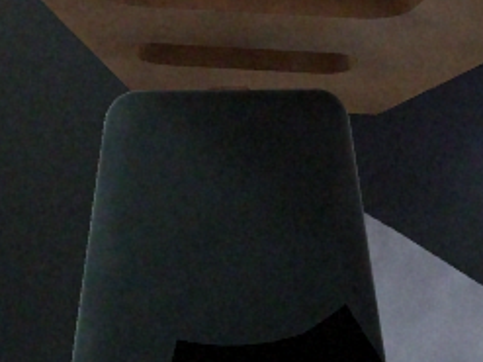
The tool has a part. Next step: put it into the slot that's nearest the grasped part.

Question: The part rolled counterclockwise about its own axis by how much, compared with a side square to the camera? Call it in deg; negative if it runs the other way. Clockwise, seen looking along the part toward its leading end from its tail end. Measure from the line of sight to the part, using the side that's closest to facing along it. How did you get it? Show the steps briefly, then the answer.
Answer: Across its leading end, its midline runs from (127, 100) to (327, 98)
Square to the camera, that would run from (127, 100) to (327, 99)
So it's rolled about 0°
Answer: 0
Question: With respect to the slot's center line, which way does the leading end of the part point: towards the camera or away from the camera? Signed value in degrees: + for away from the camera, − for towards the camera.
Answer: 16
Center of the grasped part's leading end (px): (227, 99)
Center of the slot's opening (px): (244, 59)
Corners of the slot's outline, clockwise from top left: (127, 41), (365, 54), (344, 75), (142, 64)
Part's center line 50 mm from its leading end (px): (228, 295)
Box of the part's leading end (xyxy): [121, 83, 332, 114]
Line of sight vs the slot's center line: 77°
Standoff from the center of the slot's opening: 13.8 mm
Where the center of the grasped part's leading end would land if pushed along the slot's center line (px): (229, 53)
